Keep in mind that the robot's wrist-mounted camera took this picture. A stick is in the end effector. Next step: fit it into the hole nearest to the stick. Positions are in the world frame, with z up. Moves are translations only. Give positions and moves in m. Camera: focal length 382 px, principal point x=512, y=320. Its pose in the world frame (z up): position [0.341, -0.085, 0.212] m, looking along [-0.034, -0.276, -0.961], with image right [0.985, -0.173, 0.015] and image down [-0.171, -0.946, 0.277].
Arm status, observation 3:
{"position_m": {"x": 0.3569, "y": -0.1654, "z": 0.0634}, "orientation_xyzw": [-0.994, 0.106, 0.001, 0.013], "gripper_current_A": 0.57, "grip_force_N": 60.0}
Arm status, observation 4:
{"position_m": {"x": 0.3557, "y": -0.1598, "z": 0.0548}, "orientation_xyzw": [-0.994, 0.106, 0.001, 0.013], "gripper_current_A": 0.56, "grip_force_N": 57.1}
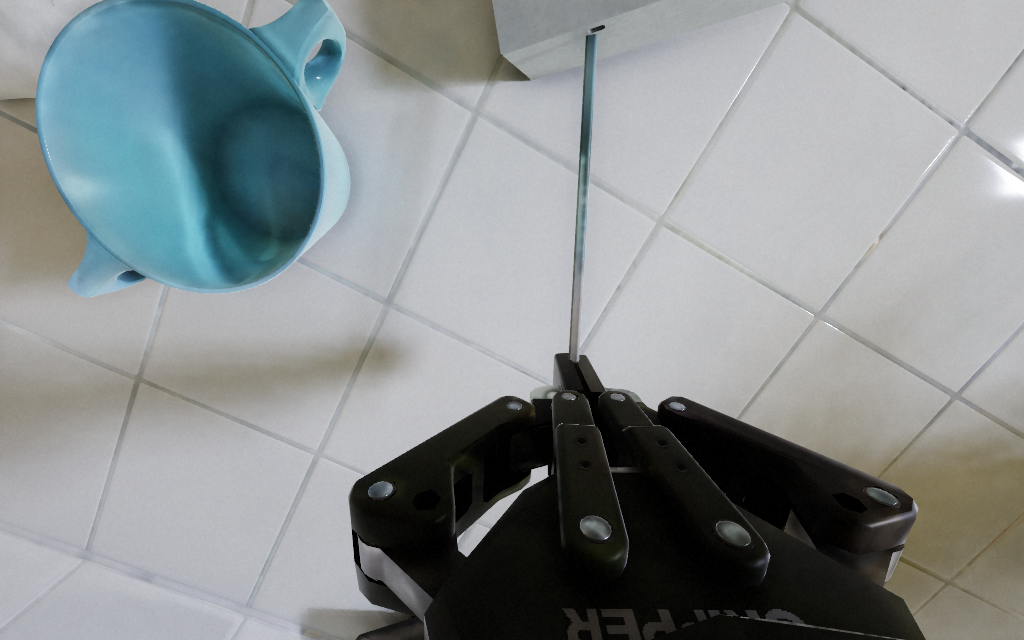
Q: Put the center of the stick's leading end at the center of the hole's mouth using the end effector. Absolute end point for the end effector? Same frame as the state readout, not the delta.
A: {"x": 0.3572, "y": -0.1585, "z": 0.0570}

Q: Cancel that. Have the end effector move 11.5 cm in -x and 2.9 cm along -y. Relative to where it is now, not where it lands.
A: {"x": -0.1150, "y": -0.0290, "z": 0.0000}

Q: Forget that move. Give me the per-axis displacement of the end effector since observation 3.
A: {"x": -0.0012, "y": 0.0056, "z": -0.0086}
